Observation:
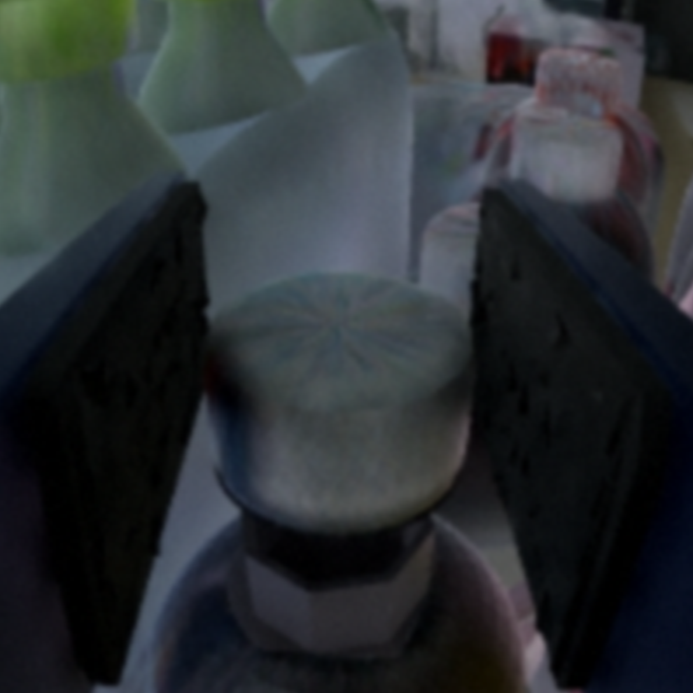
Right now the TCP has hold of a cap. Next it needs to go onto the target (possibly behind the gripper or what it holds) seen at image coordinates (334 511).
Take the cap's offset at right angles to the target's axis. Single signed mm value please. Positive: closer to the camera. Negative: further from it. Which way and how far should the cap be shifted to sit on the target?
4
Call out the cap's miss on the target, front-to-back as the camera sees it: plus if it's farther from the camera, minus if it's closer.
+4 mm
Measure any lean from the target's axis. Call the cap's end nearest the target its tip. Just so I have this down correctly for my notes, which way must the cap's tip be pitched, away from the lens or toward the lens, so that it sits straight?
Away
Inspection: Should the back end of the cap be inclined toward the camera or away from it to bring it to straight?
The back end should be inclined 5° toward the camera.
